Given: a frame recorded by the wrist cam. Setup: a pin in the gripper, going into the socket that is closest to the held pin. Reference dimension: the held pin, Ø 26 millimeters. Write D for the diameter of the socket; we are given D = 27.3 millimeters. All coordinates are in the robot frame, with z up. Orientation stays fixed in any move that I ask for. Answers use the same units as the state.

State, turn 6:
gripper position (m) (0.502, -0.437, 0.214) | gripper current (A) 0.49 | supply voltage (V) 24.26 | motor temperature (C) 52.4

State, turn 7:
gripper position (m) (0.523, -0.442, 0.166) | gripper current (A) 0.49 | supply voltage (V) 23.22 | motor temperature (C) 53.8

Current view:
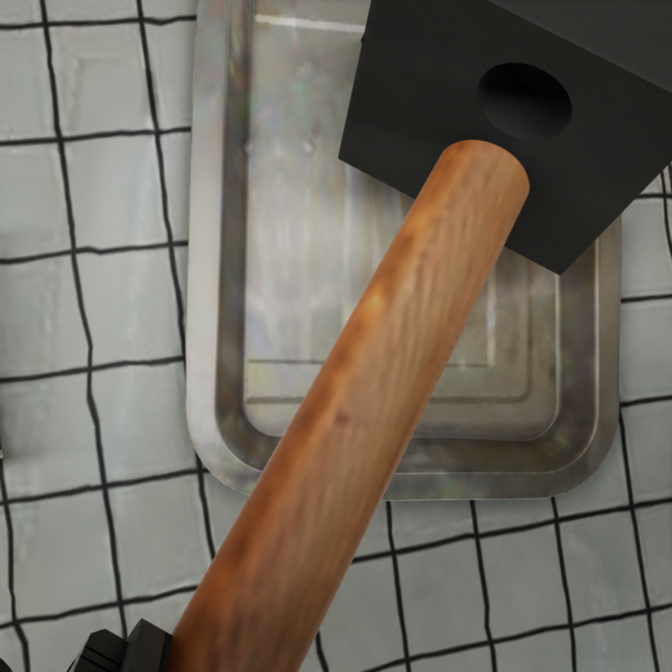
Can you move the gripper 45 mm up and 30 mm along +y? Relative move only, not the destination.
(0.000, 0.030, 0.045)

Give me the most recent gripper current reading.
0.49 A

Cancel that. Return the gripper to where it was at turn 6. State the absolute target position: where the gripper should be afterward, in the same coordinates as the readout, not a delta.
(0.502, -0.437, 0.214)
